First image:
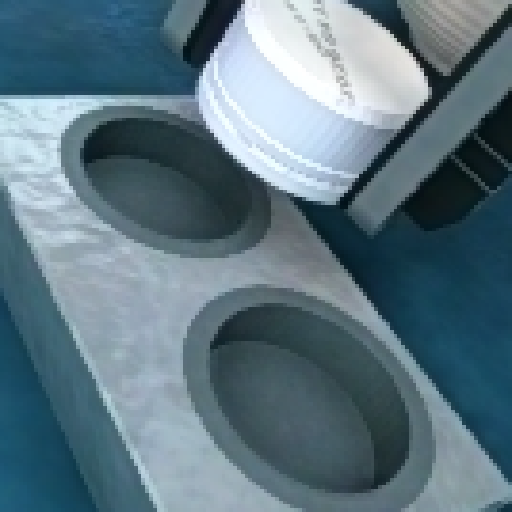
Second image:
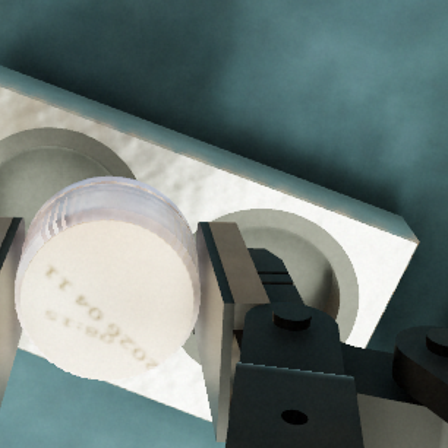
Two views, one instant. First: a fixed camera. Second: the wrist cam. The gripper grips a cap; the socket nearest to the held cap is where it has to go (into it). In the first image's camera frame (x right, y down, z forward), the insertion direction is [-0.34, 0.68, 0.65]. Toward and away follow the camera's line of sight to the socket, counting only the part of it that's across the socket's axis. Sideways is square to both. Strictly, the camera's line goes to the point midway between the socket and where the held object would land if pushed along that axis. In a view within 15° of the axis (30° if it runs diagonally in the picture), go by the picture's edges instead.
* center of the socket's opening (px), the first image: (169,175)
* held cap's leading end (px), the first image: (287,129)
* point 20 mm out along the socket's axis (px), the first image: (210,89)
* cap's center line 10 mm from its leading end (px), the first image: (320,82)
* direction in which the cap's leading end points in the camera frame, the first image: [-0.41, 0.63, 0.66]
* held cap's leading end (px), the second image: (109,258)
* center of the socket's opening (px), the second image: (52,220)
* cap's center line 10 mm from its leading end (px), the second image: (108,280)
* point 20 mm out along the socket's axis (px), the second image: (34,256)
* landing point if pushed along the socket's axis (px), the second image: (120,217)
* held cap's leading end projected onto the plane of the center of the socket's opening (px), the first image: (231,224)
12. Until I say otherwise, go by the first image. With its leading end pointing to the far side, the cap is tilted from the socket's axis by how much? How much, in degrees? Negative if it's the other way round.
1
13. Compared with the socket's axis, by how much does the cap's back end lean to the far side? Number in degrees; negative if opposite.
-1
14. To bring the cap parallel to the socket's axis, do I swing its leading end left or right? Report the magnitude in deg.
5° right
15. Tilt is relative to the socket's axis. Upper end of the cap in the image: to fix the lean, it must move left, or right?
left
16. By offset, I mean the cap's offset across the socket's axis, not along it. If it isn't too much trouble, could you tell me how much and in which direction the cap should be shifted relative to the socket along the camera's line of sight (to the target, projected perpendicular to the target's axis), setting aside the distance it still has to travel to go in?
5 mm away from the camera
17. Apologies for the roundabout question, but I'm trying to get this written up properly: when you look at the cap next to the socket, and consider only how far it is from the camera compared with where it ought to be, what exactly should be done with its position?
Move it farther from the camera
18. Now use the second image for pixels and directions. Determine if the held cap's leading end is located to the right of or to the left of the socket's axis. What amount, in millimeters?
14 mm right
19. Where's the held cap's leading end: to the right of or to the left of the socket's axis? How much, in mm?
14 mm right
